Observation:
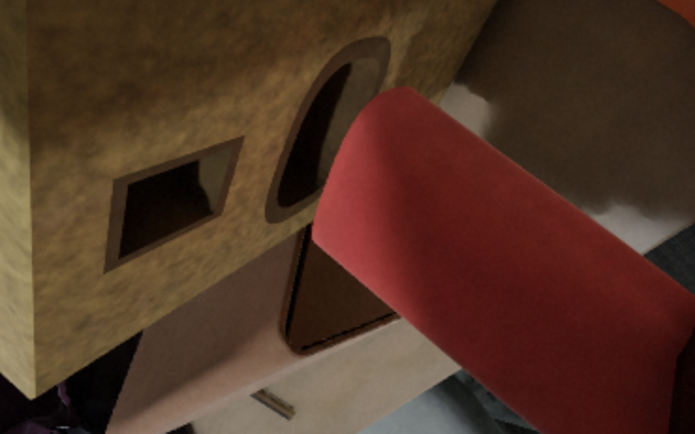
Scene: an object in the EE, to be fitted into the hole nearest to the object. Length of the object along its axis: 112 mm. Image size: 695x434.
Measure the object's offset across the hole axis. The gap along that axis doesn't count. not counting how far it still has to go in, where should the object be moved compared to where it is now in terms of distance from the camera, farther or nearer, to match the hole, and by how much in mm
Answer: farther, 4 mm
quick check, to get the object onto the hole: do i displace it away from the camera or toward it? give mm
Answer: away from the camera, 4 mm
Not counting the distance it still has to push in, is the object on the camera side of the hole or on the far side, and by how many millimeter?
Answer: On the camera side, 4 mm.
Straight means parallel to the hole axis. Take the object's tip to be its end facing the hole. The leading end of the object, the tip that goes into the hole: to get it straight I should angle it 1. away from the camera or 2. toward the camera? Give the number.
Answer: 2
